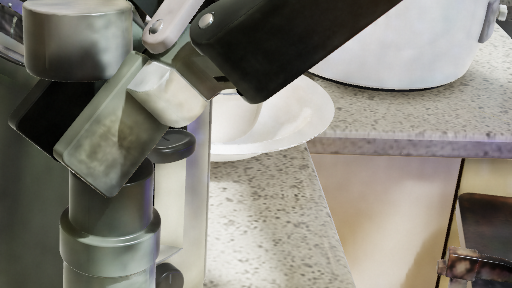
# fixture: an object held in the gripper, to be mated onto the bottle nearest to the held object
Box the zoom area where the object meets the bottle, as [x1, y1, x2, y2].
[0, 0, 260, 260]
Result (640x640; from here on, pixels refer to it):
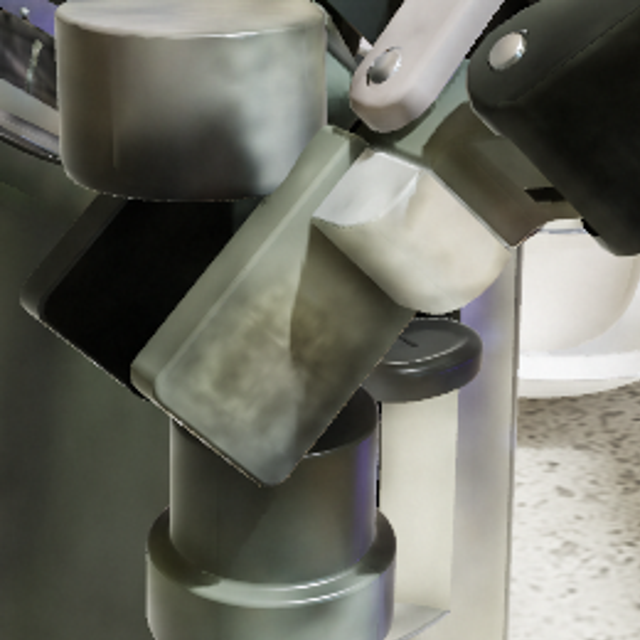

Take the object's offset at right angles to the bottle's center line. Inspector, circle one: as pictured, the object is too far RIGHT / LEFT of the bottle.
Left

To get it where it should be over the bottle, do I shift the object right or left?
right

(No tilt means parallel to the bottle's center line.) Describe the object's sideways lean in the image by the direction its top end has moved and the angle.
Left, 1.6°

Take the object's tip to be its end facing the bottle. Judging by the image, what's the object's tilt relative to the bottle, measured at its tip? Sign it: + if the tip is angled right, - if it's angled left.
1.6°

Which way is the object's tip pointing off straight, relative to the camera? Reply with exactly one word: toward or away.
toward

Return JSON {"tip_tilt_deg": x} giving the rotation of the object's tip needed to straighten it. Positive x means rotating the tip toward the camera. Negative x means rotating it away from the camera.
{"tip_tilt_deg": -8.5}

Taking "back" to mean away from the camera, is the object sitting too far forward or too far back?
too far back

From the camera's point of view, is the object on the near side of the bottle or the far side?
The far side.
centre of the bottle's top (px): (275, 406)
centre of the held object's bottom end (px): (195, 171)
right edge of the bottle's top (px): (381, 407)
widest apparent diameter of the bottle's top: 211 px
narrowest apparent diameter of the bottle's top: 98 px
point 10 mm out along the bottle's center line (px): (277, 331)
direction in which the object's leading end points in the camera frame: [-0.04, 0.95, 0.31]
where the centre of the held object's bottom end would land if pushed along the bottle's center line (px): (194, 374)
